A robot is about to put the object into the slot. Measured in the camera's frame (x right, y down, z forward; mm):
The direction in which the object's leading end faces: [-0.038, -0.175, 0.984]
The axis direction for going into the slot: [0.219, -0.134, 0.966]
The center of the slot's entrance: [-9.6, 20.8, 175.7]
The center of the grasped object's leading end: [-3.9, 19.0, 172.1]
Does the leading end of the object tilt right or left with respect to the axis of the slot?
Left
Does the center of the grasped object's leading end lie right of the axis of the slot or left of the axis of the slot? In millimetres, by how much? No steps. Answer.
6 mm right
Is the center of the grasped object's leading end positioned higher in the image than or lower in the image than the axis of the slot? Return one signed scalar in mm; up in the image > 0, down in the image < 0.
2
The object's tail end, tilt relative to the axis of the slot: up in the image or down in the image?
Down
